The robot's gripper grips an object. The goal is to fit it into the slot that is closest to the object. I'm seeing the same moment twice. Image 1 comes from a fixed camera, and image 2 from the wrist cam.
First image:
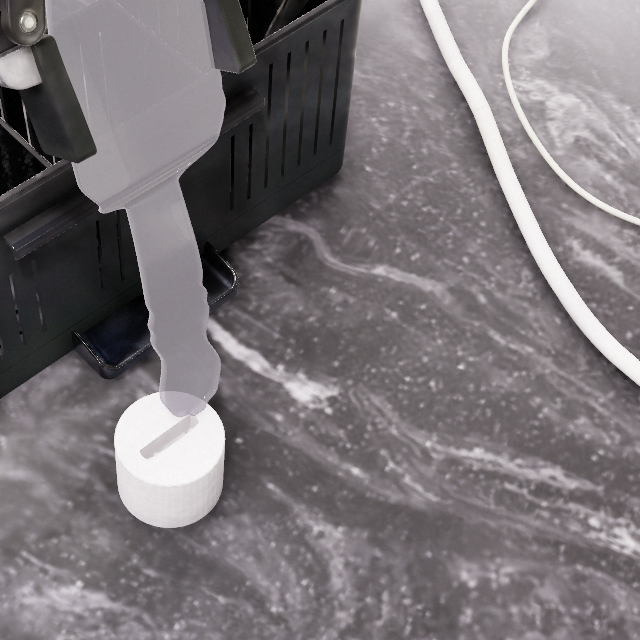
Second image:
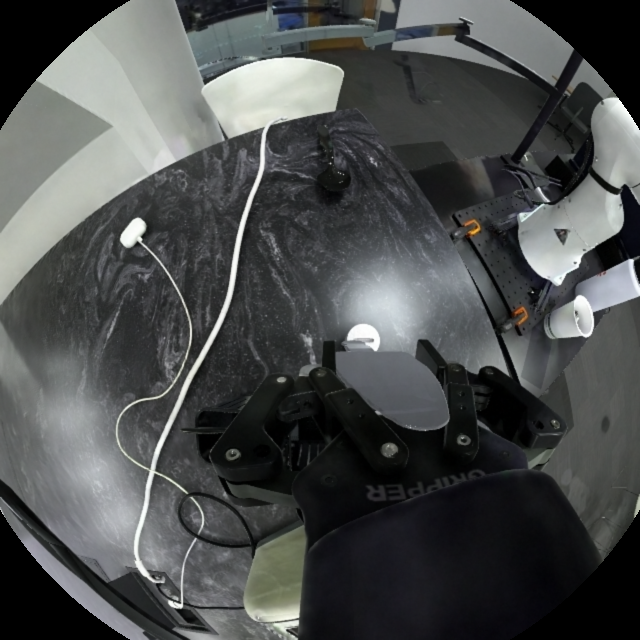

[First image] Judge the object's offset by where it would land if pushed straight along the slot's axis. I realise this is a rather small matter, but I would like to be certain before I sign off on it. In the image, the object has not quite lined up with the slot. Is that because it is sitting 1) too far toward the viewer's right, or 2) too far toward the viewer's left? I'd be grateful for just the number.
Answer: 1

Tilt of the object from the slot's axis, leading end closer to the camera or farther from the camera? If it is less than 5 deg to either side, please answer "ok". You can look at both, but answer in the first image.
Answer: closer

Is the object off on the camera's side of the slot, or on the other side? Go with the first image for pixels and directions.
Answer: the other side

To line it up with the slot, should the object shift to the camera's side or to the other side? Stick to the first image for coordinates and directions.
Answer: the camera's side

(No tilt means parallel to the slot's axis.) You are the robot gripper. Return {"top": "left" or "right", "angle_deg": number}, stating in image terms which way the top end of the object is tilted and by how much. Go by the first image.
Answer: {"top": "left", "angle_deg": 7}

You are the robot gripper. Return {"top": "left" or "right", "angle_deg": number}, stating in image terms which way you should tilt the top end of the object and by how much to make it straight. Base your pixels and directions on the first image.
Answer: {"top": "right", "angle_deg": 7}
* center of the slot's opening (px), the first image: (169, 436)
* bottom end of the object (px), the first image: (197, 412)
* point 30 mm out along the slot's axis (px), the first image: (169, 394)
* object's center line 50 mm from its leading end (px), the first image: (180, 319)
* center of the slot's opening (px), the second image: (363, 340)
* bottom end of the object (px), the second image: (351, 341)
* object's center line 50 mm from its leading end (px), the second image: (357, 346)
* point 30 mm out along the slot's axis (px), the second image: (368, 337)
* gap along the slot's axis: 0.8 mm
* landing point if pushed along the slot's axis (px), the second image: (351, 341)
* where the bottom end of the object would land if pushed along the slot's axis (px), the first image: (197, 413)

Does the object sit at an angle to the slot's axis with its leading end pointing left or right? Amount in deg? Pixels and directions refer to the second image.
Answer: right, 1 deg
